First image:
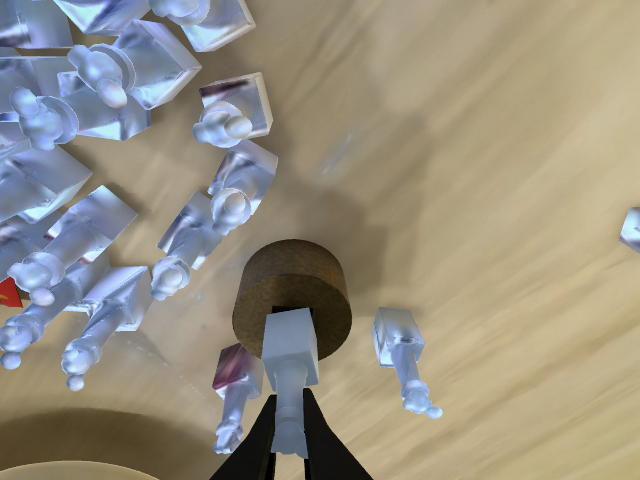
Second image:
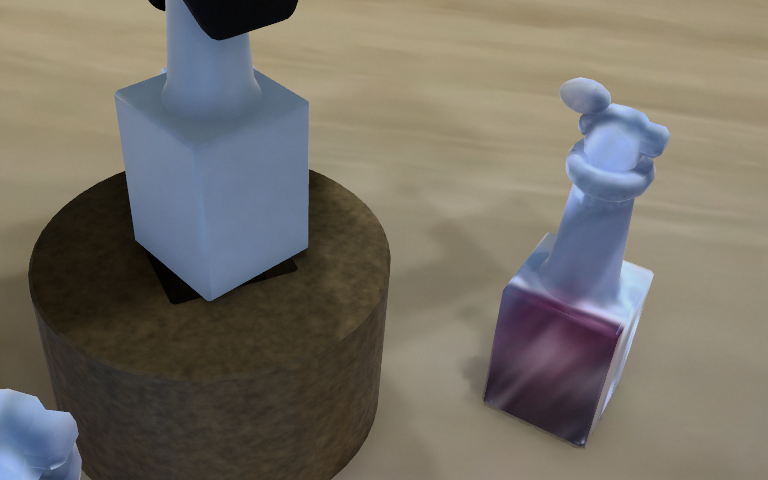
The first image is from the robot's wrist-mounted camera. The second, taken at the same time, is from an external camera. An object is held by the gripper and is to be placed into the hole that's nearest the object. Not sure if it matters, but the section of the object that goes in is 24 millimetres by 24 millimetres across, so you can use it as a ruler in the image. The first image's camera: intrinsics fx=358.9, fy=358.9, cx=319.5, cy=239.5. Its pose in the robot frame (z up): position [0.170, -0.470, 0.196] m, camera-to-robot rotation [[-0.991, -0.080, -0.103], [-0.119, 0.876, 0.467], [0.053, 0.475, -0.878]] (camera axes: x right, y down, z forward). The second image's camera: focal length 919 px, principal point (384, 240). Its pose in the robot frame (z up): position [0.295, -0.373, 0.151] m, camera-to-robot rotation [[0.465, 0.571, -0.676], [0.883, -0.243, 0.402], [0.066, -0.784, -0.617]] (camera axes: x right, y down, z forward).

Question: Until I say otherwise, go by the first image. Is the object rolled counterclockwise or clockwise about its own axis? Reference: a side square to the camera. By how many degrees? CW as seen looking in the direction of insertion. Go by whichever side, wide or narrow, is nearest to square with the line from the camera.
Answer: Counterclockwise, 14°
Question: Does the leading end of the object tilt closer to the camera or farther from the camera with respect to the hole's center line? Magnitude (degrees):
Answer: Farther, 1°
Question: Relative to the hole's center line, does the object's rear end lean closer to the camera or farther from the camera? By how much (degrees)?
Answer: Closer, 1°
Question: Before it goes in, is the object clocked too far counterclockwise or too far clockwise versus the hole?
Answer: counterclockwise
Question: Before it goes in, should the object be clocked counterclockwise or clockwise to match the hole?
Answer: clockwise
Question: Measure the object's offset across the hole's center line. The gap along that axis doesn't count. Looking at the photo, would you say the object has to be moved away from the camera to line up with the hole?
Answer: No
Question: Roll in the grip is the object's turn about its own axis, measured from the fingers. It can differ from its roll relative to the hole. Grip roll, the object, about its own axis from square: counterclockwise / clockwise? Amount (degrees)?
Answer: Counterclockwise, 12°
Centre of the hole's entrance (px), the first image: (292, 323)
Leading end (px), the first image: (292, 326)
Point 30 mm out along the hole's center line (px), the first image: (291, 365)
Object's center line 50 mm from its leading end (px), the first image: (289, 402)
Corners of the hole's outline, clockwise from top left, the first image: (272, 305), (316, 308), (311, 341), (269, 339)
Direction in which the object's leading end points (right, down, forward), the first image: [-0.05, -0.46, 0.89]
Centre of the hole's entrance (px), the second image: (214, 248)
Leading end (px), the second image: (222, 245)
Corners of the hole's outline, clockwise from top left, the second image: (132, 227), (251, 199), (299, 270), (171, 305)
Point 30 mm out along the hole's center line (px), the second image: (206, 113)
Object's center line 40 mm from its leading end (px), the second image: (209, 57)
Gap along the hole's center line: 0.5 mm
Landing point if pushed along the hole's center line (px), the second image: (222, 247)
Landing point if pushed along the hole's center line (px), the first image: (292, 326)
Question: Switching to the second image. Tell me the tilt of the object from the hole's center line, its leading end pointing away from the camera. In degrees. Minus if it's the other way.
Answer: 1
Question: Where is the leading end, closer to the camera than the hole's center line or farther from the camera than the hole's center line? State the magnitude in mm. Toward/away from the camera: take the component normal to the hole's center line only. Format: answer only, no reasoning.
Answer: Farther, 0.3 mm
